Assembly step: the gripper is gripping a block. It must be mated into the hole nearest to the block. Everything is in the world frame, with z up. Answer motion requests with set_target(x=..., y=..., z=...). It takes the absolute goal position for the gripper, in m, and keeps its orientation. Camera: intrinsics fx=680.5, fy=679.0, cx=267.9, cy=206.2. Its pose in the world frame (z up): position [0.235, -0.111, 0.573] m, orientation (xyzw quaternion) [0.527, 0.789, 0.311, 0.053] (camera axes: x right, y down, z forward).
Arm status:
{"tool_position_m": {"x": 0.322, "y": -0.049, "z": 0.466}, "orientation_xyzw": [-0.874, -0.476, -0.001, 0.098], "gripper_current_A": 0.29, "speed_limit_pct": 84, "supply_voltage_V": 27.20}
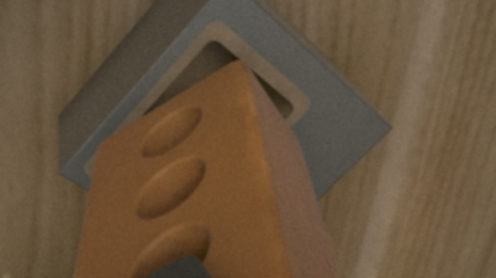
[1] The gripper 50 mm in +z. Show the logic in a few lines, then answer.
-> Now at {"x": 0.322, "y": -0.049, "z": 0.466}
Move by {"x": 0.000, "y": 0.000, "z": 0.050}
x: 0.322 + 0.000 = 0.322
y: -0.049 + 0.000 = -0.049
z: 0.466 + 0.050 = 0.516
So: set_target(x=0.322, y=-0.049, z=0.516)
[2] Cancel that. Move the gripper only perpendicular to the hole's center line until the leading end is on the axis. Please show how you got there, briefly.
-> Now at {"x": 0.322, "y": -0.049, "z": 0.466}
Move by {"x": 0.000, "y": 0.001, "z": 0.000}
x: 0.322 + 0.000 = 0.322
y: -0.049 + 0.001 = -0.048
z: 0.466 + 0.000 = 0.466
So: set_target(x=0.322, y=-0.048, z=0.466)
